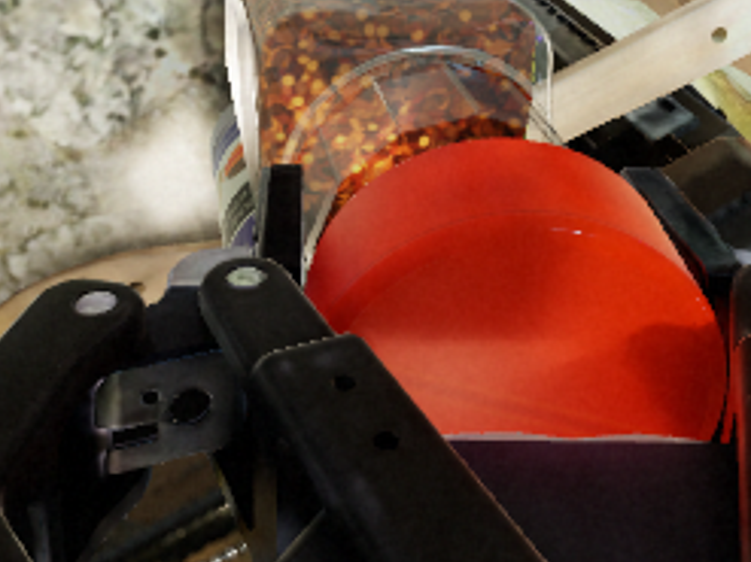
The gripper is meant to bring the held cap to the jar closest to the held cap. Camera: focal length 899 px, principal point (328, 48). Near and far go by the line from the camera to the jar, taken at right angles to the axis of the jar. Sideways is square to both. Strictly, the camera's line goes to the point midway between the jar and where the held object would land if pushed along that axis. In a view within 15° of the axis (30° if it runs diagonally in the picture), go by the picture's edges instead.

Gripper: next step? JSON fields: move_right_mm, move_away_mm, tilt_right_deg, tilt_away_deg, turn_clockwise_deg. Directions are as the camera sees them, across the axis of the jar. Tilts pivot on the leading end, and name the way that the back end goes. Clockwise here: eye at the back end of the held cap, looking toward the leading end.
{"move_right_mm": -0.1, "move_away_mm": -2.5, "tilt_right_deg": 9, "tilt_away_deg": 5, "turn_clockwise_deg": 0}
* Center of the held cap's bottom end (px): (487, 302)
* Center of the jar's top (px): (456, 245)
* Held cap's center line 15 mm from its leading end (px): (505, 370)
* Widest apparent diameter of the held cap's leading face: 370 px
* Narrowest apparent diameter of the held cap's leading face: 303 px
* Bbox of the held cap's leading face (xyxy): [305, 138, 672, 443]
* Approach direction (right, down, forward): [-0.17, -0.36, 0.92]
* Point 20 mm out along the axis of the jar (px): (498, 323)
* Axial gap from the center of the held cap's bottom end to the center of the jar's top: 12.3 mm
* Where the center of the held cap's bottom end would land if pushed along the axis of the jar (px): (462, 256)
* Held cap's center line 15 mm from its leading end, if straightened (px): (523, 369)
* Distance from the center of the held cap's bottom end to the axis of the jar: 2.5 mm
